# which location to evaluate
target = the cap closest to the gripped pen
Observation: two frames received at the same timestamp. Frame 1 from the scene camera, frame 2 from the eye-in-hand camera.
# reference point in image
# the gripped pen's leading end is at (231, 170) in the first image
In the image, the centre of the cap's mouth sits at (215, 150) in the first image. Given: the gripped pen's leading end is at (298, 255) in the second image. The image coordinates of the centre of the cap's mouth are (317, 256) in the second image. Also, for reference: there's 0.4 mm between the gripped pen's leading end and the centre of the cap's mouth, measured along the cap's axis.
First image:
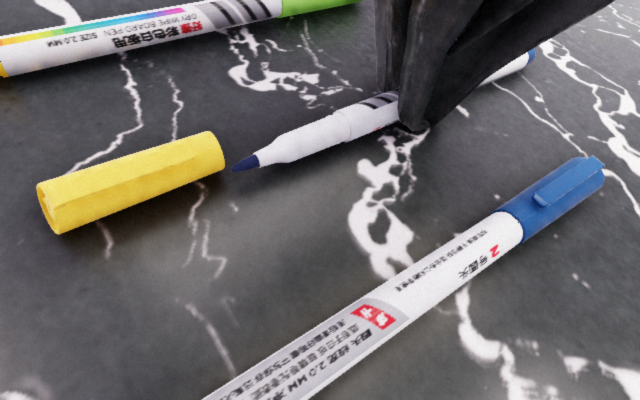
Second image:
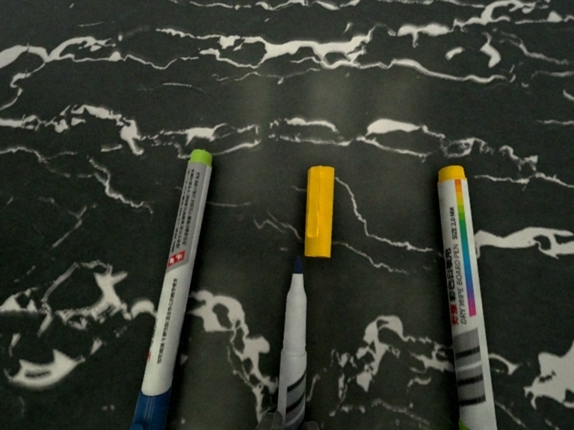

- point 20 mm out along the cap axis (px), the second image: (315, 306)
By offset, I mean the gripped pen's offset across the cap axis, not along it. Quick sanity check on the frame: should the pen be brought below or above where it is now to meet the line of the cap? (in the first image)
Above
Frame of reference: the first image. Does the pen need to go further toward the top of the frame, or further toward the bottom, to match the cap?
Further toward the top
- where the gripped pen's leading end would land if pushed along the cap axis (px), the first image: (229, 170)
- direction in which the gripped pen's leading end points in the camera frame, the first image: [-0.80, 0.39, -0.46]
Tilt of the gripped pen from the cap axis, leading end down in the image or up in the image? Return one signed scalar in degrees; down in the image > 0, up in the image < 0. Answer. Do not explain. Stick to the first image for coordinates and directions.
0.5
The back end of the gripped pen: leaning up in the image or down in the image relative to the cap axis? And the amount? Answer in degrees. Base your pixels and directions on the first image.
up, 0.5°
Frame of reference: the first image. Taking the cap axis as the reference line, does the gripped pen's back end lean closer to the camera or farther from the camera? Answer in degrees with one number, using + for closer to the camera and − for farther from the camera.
-0.8
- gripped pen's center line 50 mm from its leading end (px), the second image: (292, 389)
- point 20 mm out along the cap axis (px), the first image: (279, 127)
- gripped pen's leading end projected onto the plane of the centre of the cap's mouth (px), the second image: (298, 254)
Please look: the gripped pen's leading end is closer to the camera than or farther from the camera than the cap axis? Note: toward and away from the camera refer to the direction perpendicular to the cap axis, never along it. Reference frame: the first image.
closer
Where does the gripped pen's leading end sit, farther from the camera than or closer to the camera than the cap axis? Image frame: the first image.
closer
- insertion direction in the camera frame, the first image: [-0.81, 0.38, -0.45]
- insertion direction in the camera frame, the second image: [0.08, -0.97, 0.23]
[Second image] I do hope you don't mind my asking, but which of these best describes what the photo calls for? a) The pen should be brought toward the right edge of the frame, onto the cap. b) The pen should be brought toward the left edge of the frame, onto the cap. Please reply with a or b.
a
